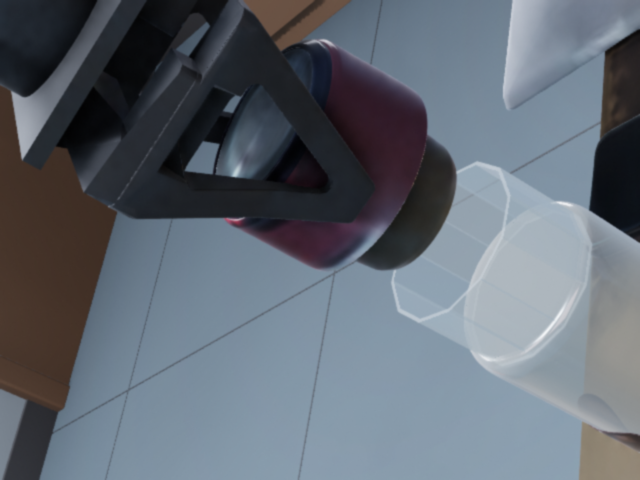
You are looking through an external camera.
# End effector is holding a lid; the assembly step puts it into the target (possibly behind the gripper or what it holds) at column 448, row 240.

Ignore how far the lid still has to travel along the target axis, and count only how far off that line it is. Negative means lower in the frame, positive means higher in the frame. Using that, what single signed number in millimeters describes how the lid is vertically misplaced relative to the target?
+3 mm
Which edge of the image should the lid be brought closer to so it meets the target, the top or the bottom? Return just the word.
bottom
